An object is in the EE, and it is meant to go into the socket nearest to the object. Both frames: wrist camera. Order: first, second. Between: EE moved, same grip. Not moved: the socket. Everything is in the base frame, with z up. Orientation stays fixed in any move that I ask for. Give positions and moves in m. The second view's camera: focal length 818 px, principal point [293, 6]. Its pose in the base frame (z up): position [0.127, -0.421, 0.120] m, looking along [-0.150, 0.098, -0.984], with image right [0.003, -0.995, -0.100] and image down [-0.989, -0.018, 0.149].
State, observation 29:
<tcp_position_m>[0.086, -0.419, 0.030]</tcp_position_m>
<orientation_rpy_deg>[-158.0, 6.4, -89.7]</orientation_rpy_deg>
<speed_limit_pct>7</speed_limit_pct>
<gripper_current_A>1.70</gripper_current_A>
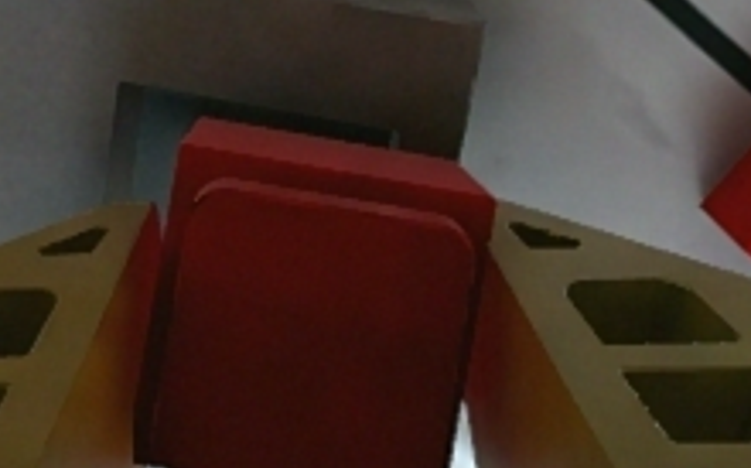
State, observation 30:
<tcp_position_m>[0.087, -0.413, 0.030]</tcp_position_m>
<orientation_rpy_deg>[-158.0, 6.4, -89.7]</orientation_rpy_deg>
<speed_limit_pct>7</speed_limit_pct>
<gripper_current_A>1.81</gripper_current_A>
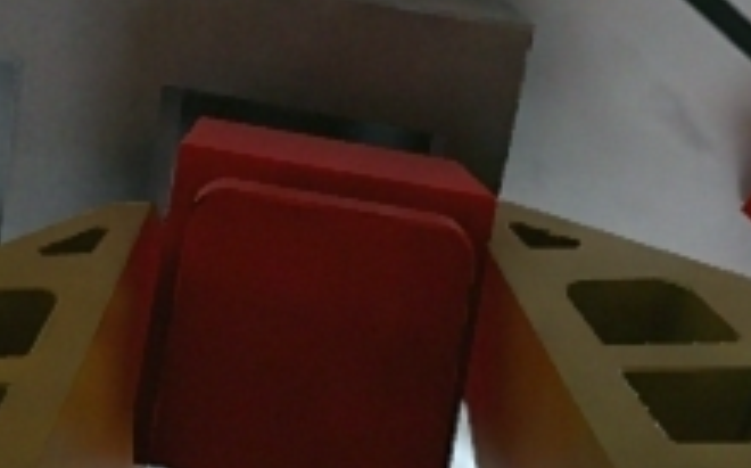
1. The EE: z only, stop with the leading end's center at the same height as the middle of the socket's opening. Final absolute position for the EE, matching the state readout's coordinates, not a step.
[0.087, -0.413, 0.022]
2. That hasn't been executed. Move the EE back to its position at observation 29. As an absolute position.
[0.086, -0.419, 0.030]
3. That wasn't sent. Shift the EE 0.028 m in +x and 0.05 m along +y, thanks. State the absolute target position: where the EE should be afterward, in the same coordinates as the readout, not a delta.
[0.115, -0.363, 0.030]
